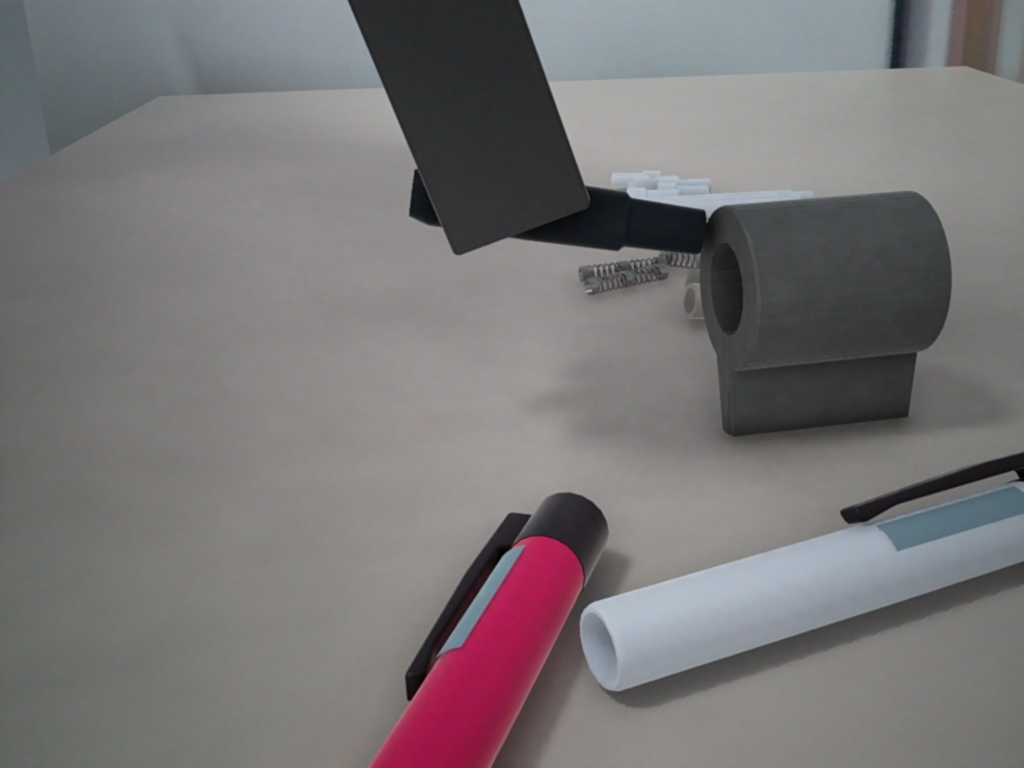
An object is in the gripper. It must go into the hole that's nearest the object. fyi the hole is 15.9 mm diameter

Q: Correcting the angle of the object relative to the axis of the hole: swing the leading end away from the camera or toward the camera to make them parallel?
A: Away
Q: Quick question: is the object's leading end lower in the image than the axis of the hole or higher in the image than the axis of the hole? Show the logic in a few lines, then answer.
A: Leading end at x=699, y=232, hole at x=726, y=288
Gap along the axis ≈ 2.2 mm
Pushed straight in, it lands at x=712, y=231
Its miss has a component of 58.5 px up in the image
Scale that way ≈ 5.81 px/mm
Offset = 58.5 / 5.81 = 10.1 mm
=> Higher
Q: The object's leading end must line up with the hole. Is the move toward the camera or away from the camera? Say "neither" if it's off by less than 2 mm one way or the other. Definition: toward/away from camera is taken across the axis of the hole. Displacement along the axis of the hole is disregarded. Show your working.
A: Leading end at x=699, y=232, hole at x=726, y=288
Gap along the axis ≈ 2.2 mm
Pushed straight in, it lands at x=712, y=231
Its miss has a component of 9.9 px away from the camera
Scale that way ≈ 1.95 px/mm
Offset = 9.9 / 1.95 = 5.1 mm
=> Toward
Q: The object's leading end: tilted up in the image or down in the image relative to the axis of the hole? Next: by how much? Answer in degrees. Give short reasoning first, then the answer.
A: Leading end at x=699, y=232
50 mm back along its center line: x=414, y=192
If it were straight, that would be at x=414, y=256
The difference has a component of 64.1 px up in the image
At about 5.98 px/mm, that's 64.1 / 5.98 = 10.7 mm
Its back end leans asin(10.7 / 50) = 12° that way, so its leading end points down in the image
=> Down, 12 deg
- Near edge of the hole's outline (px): x=742, y=288
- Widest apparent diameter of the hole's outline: 93 px
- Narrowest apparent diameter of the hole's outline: 32 px
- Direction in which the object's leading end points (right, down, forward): [0.99, 0.12, 0.11]
